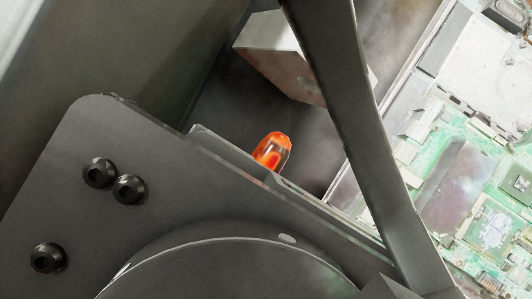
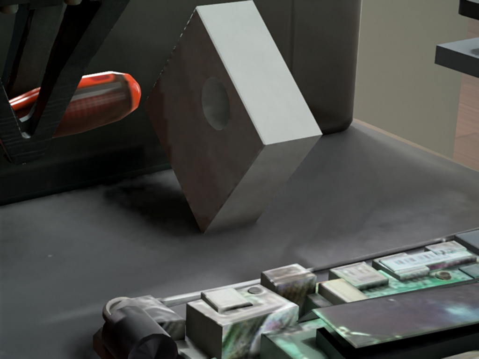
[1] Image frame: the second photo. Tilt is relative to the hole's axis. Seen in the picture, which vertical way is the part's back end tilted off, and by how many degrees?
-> Down, 5°
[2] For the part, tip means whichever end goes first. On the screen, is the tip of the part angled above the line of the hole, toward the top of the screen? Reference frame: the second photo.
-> Yes
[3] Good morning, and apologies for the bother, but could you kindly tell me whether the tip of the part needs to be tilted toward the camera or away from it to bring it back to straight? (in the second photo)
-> Away
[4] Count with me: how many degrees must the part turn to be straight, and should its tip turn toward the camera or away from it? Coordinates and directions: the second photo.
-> 3 degrees, away from the camera.
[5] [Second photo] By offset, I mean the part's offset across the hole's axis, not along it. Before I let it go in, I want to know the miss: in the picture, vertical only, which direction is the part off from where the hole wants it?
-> Up
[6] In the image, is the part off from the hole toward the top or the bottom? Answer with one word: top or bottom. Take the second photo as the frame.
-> top
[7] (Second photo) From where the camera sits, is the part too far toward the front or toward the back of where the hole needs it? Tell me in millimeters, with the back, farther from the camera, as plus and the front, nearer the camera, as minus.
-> -3.0 mm
